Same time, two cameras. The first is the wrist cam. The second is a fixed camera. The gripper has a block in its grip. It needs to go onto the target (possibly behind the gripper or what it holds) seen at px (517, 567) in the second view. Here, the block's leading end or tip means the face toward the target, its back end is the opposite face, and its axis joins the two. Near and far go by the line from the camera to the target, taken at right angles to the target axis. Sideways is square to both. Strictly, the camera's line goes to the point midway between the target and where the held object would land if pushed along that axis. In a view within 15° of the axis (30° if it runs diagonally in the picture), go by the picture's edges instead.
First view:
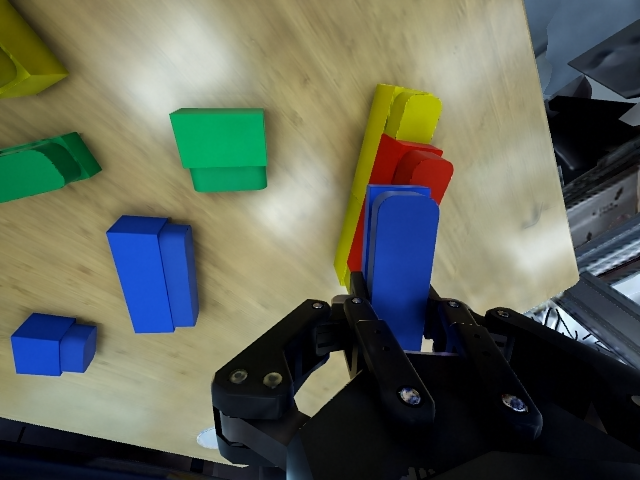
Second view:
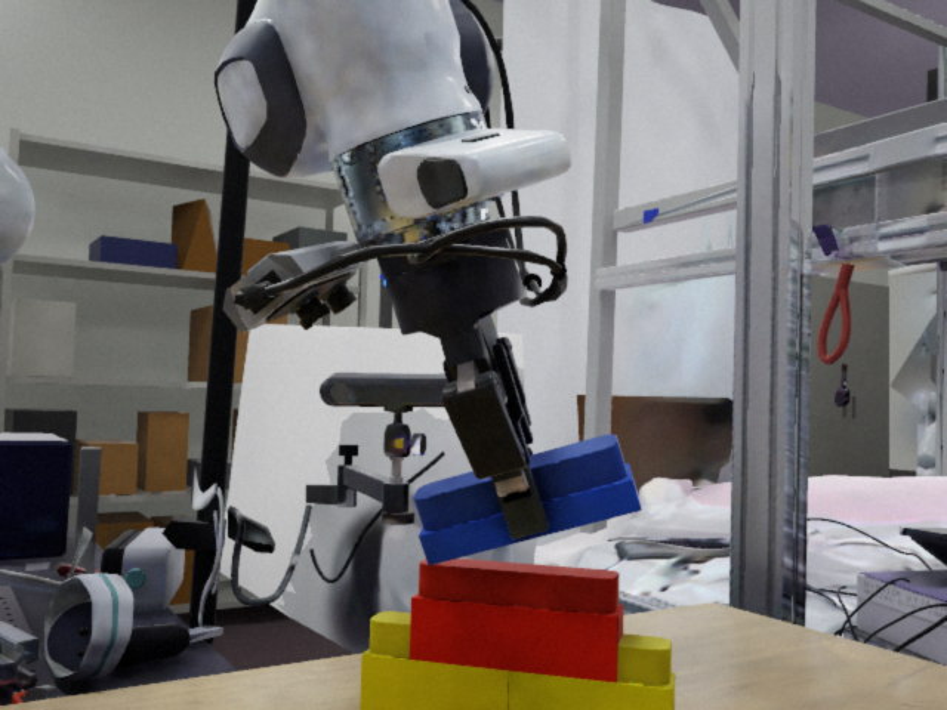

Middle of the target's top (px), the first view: (405, 243)
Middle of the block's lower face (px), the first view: (384, 284)
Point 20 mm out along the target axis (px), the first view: (418, 260)
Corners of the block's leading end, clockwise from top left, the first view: (366, 184), (420, 185), (399, 367), (355, 364)
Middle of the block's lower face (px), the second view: (533, 528)
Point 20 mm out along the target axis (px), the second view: (518, 534)
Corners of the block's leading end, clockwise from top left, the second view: (436, 544), (637, 491), (641, 510), (428, 565)
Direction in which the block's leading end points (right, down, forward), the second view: [0.30, 0.94, 0.14]
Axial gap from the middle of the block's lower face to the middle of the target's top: 28 mm
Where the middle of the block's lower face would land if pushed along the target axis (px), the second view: (532, 576)
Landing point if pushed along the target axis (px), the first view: (370, 258)
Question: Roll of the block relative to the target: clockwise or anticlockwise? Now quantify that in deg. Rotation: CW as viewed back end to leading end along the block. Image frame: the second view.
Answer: Anticlockwise, 8 deg
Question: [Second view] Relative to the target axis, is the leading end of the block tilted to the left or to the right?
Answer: Right
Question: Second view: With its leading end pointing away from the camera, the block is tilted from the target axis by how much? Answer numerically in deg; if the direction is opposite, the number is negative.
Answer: +13
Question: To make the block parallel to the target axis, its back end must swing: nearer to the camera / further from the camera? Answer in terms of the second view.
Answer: Further
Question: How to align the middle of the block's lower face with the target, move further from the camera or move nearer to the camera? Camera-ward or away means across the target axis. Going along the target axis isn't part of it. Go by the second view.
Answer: Further
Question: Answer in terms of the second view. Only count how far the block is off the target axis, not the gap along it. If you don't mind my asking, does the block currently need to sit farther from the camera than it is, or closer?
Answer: farther
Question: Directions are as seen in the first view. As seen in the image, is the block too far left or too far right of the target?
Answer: Too far left
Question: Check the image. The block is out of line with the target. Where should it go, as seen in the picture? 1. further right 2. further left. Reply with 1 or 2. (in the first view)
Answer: 1
